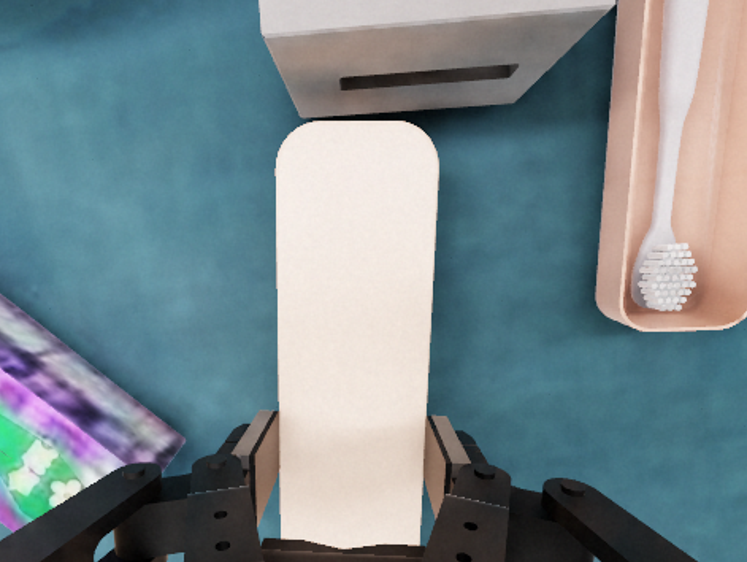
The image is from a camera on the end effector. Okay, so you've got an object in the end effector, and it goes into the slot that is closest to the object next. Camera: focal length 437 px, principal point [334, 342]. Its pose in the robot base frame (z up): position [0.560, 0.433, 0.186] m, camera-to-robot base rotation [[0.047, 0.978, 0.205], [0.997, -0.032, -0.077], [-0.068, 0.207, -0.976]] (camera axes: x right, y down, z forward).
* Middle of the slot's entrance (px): [426, 77]
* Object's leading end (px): [357, 123]
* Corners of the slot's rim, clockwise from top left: [338, 77], [521, 63], [509, 78], [340, 90]
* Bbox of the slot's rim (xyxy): [338, 63, 521, 90]
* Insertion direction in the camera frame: [-0.05, -0.98, -0.20]
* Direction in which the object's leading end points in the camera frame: [0.01, -0.98, -0.19]
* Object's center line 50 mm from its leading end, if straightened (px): [362, 286]
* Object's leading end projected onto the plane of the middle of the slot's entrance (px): [355, 74]
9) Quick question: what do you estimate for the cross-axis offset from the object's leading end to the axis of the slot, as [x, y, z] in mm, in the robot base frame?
[0.0, 22.0, -6.8]
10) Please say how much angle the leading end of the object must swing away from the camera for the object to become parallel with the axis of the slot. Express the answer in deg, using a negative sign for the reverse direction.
-1
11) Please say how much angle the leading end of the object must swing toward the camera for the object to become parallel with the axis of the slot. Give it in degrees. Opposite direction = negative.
+1
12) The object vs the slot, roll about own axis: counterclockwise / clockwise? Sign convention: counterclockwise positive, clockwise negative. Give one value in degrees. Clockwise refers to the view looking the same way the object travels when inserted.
0
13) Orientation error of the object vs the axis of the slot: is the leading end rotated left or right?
Right
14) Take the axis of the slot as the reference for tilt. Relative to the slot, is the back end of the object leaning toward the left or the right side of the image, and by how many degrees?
Toward the left side, 3 degrees
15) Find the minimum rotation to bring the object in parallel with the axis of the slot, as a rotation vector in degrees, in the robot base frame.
[0, 1, 3]
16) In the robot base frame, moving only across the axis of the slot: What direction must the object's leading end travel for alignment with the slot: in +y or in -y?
+y
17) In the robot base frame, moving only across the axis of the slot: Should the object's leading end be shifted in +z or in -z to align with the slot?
-z
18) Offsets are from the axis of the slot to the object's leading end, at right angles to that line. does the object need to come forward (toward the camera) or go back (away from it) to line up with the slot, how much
back, 8.2 mm
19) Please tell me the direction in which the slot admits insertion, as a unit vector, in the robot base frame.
[-1.00, 0.00, 0.00]
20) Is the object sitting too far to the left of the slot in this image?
Yes
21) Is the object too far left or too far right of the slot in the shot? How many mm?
Left, 21.5 mm
